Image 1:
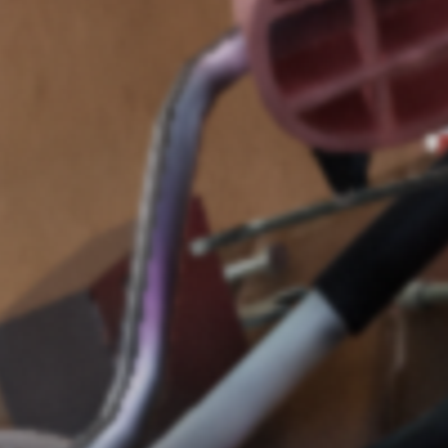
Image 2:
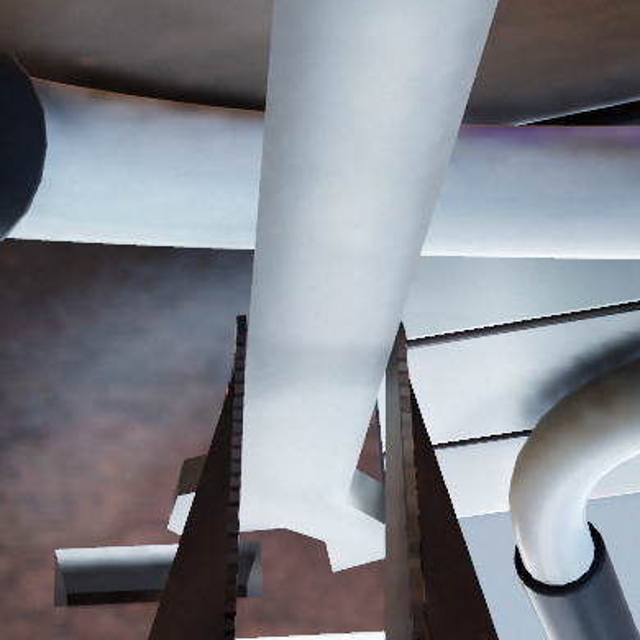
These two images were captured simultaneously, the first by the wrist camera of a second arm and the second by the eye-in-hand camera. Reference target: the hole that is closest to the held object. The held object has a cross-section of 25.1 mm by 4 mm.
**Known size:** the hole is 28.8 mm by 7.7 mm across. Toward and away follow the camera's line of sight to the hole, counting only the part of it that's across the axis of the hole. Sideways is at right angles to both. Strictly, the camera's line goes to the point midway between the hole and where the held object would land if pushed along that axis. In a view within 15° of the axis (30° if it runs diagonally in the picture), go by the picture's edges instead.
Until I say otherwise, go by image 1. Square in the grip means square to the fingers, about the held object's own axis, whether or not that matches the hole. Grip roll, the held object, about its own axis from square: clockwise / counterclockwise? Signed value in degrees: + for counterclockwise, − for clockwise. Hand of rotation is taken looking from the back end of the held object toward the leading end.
-6
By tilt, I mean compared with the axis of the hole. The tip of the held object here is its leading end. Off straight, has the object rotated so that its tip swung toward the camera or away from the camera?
Toward the camera
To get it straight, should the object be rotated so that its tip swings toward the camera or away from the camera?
Away from the camera
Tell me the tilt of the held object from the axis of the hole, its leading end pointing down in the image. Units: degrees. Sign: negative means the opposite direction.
-3
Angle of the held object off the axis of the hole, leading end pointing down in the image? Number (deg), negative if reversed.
-3
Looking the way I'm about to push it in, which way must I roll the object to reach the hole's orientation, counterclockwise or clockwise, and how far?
Counterclockwise, 11°.
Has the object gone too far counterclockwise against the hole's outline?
No
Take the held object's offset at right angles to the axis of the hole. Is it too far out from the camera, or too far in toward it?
Too far in toward the camera, 14.2 mm.
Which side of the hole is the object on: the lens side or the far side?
the lens side
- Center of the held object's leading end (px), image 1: [200, 245]
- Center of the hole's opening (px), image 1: [144, 274]
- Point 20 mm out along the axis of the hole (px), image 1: [191, 255]
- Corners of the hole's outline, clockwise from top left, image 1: [121, 280], [159, 246], [167, 268], [128, 302]
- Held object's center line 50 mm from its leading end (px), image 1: [331, 206]
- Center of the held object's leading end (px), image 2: [277, 547]
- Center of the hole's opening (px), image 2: [159, 573]
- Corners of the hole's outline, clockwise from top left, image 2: [55, 549], [260, 540], [263, 596], [53, 606]
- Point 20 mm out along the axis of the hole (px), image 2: [160, 538]
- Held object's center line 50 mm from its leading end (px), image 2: [316, 372]
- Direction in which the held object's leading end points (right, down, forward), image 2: [-0.08, 0.54, 0.83]
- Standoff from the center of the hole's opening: 33.1 mm
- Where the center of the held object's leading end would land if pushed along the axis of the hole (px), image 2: [256, 604]
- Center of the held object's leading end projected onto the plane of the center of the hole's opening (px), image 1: [121, 276]
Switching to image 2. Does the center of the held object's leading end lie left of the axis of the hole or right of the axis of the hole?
Right
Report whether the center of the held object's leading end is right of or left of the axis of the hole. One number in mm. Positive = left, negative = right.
-13.8
